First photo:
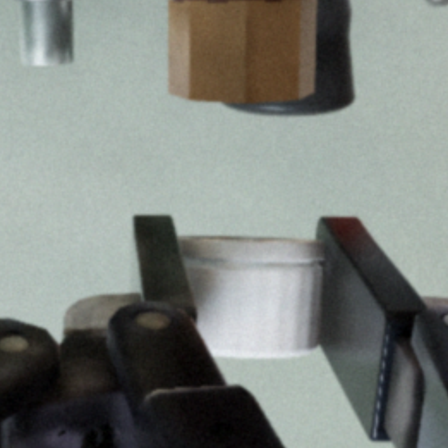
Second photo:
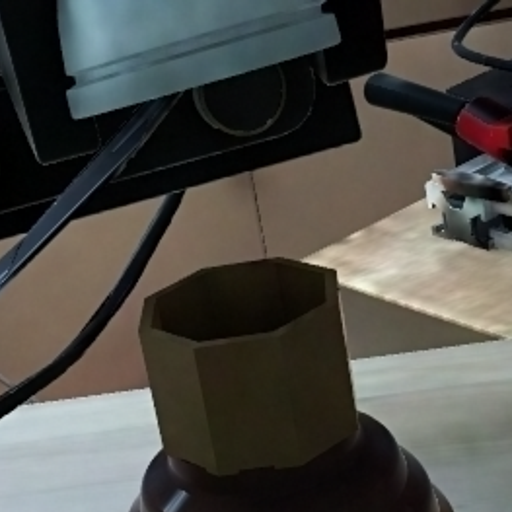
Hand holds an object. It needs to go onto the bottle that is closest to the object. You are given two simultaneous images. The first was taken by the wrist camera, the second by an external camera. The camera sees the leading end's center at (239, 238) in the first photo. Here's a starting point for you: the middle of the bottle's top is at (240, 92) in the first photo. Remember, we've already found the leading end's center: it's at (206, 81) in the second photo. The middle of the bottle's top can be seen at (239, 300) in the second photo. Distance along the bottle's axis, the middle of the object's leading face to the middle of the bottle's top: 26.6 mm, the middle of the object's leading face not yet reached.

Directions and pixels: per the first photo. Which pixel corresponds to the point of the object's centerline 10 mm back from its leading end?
(239, 294)

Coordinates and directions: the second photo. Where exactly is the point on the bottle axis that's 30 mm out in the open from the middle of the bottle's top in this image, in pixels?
(193, 49)

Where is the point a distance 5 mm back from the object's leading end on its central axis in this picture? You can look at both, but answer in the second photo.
(193, 36)

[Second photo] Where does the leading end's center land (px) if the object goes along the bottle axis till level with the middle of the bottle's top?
(246, 305)

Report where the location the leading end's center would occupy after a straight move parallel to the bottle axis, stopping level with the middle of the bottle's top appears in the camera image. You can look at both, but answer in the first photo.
(241, 91)

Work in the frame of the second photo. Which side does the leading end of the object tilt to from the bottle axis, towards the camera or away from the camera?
towards

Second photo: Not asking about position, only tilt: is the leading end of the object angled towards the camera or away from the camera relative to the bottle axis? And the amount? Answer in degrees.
14.4° towards

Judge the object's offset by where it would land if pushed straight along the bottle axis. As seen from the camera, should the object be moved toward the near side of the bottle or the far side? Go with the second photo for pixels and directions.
far

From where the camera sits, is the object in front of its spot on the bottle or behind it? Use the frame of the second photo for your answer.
in front

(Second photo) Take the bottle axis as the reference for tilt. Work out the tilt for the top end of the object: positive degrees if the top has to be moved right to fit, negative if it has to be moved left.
+4.9°

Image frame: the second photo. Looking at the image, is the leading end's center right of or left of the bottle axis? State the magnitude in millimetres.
0.8 mm right

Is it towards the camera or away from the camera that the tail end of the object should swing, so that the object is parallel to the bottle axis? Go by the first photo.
away

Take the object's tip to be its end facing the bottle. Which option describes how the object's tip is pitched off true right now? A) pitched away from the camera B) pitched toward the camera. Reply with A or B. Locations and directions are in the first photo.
A
